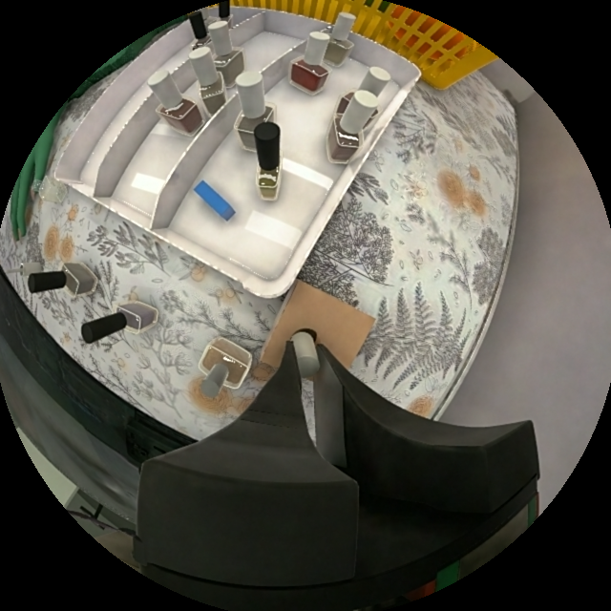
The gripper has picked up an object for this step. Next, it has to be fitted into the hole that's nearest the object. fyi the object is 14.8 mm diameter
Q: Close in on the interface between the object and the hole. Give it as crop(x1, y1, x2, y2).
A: crop(250, 290, 350, 390)
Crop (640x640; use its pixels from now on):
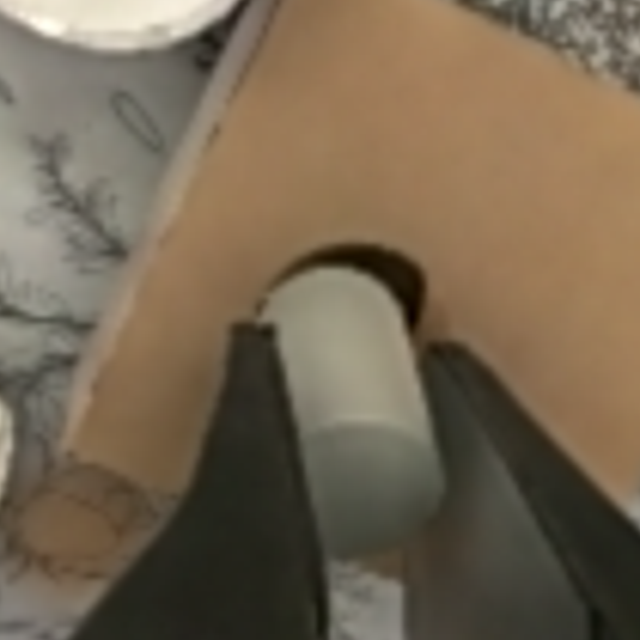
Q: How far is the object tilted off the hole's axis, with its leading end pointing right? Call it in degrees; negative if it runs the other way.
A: 4
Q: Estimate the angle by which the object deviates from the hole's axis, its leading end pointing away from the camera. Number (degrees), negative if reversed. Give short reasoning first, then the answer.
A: If it were straight, the object would be seen about 21° from end-on
It's seen about 28° from end-on
Its tail end leans 28 - 21 = 7° away from the camera, so its leading end points towards the camera
Final answer: -7
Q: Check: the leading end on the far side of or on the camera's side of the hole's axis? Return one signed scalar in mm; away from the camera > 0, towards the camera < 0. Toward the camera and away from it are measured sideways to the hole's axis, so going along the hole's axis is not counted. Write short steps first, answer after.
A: Leading end at [329, 333], hole at [351, 337]
Gap along the axis ≈ 1.3 mm
Pushed straight in, it lands at [327, 329]
Its miss has a component of 15.6 px towards the camera
Scale that way ≈ 9.16 px/mm
Offset = 15.6 / 9.16 = 1.7 mm
Final answer: -1.7
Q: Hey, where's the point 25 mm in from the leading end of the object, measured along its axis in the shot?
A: [351, 470]
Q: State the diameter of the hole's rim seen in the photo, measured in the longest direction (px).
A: 199 px
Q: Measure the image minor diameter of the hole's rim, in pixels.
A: 184 px
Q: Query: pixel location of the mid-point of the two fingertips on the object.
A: [349, 314]
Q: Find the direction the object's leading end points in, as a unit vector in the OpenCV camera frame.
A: [-0.09, -0.31, 0.94]
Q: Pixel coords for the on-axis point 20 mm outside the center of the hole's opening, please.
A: [378, 413]
